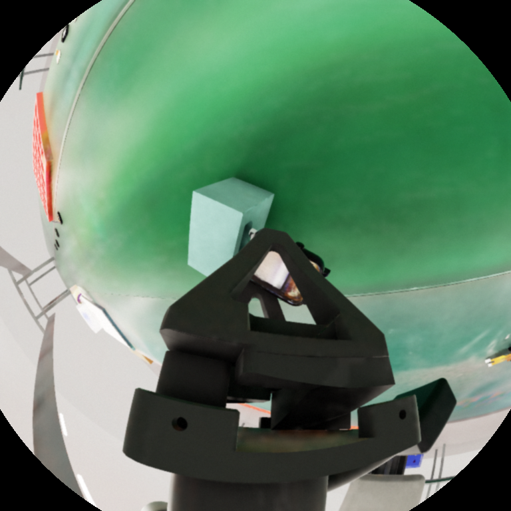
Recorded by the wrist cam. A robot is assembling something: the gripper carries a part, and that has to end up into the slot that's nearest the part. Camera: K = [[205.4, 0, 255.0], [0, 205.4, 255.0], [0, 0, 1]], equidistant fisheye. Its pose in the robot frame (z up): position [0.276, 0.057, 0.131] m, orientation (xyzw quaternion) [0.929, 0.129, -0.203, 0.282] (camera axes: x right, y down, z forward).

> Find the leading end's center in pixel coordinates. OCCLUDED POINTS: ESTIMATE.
(244, 247)

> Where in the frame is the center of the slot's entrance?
(243, 247)

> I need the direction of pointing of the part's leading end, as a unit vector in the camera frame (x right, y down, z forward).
[-0.85, -0.47, 0.23]

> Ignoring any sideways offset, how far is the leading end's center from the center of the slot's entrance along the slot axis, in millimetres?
2.6 mm

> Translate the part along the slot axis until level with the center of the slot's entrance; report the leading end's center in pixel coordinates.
(241, 246)

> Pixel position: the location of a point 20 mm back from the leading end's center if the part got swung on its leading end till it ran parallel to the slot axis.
(272, 262)

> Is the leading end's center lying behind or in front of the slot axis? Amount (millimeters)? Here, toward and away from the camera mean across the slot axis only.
5.0 mm in front

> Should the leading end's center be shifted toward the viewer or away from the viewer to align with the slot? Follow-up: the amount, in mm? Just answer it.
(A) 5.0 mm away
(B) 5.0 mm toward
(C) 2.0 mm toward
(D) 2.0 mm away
A

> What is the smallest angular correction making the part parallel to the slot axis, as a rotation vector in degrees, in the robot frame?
[0, 1, 0]

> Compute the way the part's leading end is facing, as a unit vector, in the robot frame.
[-0.99, 0.14, -0.01]

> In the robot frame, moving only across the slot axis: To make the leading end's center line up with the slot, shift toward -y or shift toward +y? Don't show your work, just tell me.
-y

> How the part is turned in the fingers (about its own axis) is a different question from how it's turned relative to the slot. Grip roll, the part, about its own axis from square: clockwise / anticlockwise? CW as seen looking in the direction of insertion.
Clockwise
